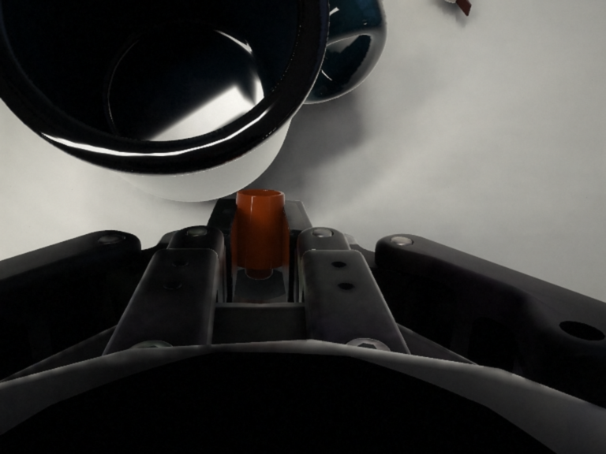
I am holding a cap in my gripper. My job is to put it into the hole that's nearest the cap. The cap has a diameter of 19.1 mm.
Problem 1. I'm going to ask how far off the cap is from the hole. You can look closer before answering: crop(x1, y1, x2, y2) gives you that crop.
crop(200, 180, 360, 340)
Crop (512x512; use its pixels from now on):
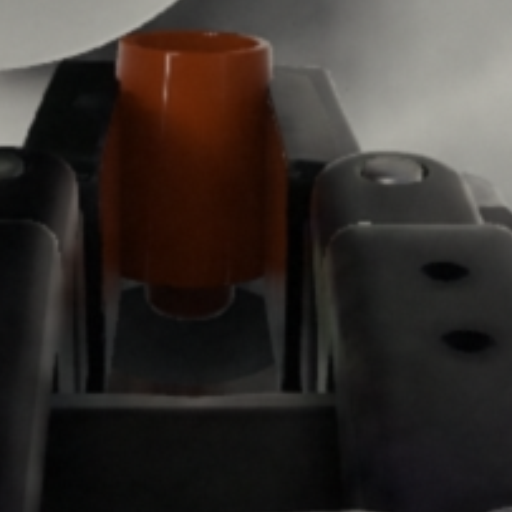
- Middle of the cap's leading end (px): (189, 308)
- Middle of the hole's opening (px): (188, 329)
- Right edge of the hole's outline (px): (291, 331)
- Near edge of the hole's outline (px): (186, 385)
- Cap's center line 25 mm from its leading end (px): (194, 75)
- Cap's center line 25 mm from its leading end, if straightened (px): (196, 86)
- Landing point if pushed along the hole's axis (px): (189, 321)
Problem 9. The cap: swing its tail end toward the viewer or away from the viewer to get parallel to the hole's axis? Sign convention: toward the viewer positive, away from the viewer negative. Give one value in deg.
10.0
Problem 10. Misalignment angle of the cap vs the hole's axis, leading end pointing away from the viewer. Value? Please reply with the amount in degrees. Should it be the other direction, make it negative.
-10.0
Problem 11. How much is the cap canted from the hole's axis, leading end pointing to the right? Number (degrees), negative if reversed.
0.6
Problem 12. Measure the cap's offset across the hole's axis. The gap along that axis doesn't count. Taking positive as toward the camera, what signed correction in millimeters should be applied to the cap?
+1.5 mm
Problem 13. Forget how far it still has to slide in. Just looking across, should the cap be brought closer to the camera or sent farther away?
closer
